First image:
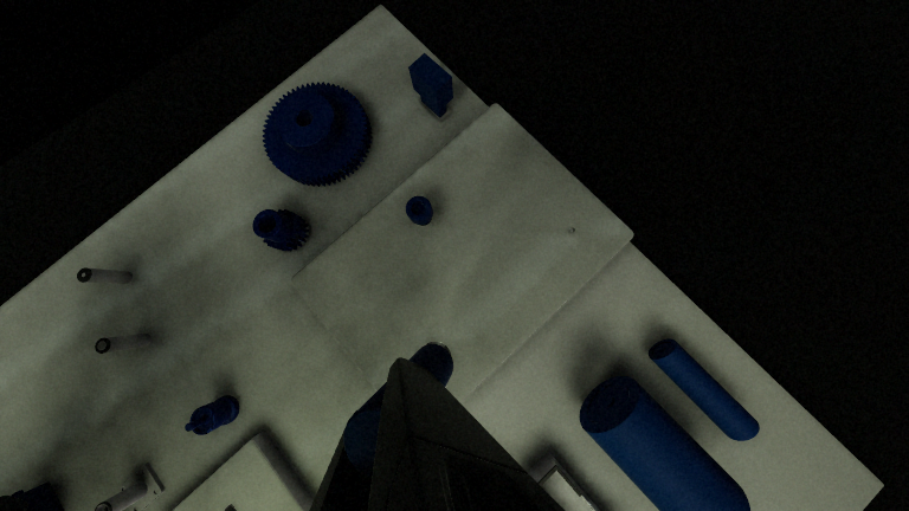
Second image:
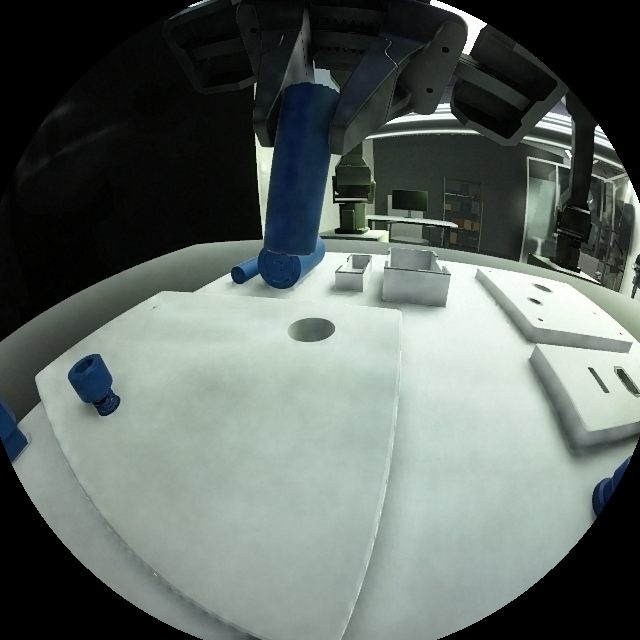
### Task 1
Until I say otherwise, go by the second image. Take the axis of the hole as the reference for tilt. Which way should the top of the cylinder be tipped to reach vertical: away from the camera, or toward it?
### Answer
away

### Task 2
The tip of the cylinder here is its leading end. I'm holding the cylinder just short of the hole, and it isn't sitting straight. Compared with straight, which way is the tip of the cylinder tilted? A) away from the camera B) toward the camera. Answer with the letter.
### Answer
A

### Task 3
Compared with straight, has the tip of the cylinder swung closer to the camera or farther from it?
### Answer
farther

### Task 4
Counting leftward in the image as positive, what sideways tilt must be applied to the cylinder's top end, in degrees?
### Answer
11°

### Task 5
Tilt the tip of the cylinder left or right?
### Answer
Right

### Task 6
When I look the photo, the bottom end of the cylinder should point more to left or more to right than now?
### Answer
right

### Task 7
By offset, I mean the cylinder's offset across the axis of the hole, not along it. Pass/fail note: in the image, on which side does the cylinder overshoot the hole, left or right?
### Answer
Left
